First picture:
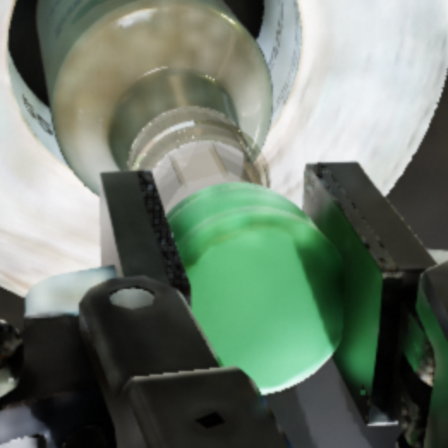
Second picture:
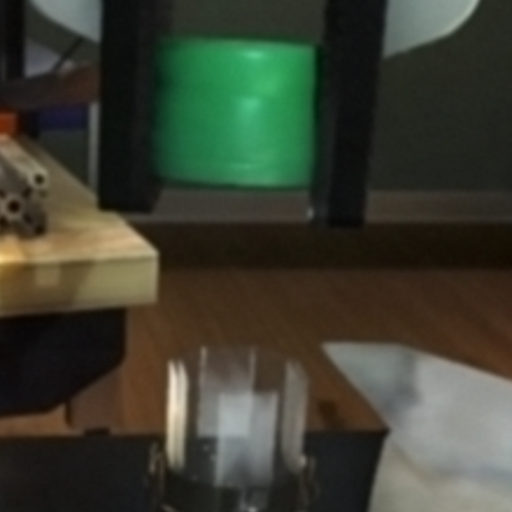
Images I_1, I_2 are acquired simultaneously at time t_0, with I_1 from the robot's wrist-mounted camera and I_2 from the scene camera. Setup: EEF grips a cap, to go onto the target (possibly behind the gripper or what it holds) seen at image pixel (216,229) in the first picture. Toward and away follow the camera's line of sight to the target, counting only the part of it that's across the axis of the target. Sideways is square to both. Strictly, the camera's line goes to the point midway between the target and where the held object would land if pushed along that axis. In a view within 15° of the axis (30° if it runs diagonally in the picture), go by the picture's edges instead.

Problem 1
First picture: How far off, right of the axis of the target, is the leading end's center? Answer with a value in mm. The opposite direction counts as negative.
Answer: -0.4
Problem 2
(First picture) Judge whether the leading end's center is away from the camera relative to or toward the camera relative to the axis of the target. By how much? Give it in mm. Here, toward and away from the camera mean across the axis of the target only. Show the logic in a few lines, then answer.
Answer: The first picture: leading end at (230, 266), target at (216, 229)
The second picture: leading end at (232, 175), target at (238, 369)
Let g be the gap along the axis, d the offset away from the first picture's camera, and s the offset to the right in the first picture
s ≈ -0.4 mm
In the first picture it looks 5.7 mm out along the axis: 0.43 g + 0.9 d = 5.7
In the second picture it looks 27.5 mm out along the axis: 0.93 g - 0.34 d + 0.13 s = 27.5
Solving: g = 27.2 mm, d = -6.7 mm
Answer: 6.7 mm toward
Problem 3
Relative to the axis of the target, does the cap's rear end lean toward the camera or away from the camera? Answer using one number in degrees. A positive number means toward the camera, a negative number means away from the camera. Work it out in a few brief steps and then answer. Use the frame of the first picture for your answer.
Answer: Leading end at (230, 266)
10 mm back along its center line: (244, 289)
If it were straight, that would be at (243, 296)
The difference has a component of 6.5 px toward the camera
At about 6.41 px/mm, that's 6.5 / 6.41 = 1.0 mm
Its rear end leans asin(1.0 / 10) = 6° that way, so its leading end points away from the camera
Answer: +6
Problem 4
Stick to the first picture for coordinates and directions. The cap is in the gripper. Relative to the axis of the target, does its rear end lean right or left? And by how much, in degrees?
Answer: 3° right
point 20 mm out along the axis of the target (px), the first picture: (239, 280)
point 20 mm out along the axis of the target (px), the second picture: (247, 236)
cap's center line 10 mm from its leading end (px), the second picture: (237, 104)
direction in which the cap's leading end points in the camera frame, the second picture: [-0.05, 0.97, 0.25]
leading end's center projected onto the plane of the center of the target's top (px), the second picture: (221, 353)
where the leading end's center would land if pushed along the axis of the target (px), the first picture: (199, 196)
